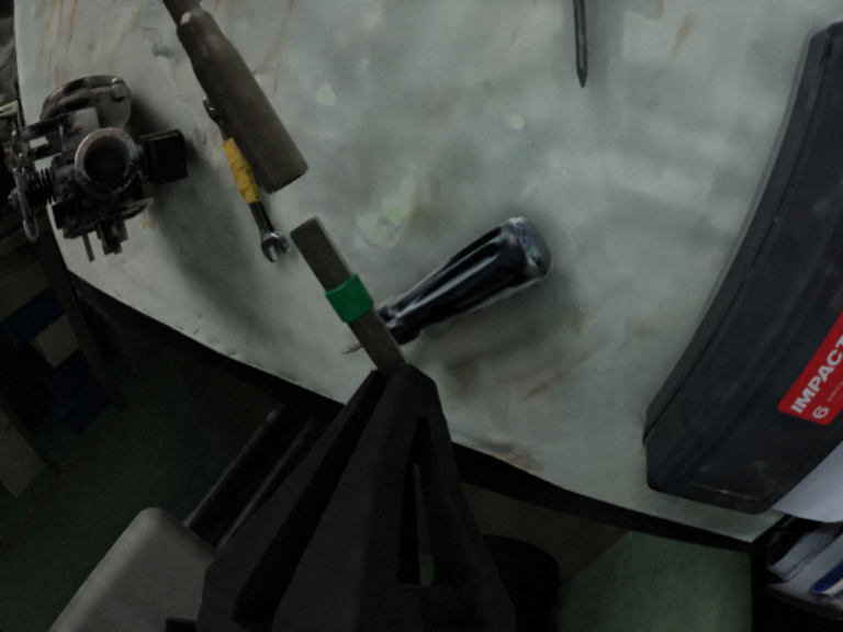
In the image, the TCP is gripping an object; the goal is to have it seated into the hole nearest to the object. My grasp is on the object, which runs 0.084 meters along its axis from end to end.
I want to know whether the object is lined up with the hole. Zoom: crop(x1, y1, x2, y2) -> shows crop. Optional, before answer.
crop(210, 140, 390, 320)
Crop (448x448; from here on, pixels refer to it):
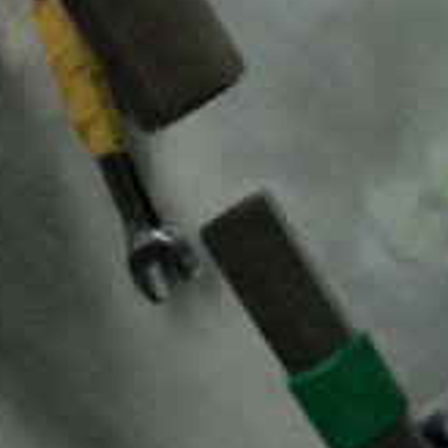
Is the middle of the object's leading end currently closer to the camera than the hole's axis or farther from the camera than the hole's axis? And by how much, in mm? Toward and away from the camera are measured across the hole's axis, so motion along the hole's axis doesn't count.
Unclear from this view: somewhere between 3 mm closer and 13 mm farther. A closer look or another angle would help.
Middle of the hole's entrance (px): [198, 103]
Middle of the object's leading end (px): [231, 207]
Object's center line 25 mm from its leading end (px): [355, 403]
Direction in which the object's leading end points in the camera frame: [-0.48, -0.80, -0.36]
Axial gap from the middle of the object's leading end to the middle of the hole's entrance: 11 mm
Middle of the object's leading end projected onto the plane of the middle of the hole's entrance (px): [176, 121]
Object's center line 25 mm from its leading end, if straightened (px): [358, 400]
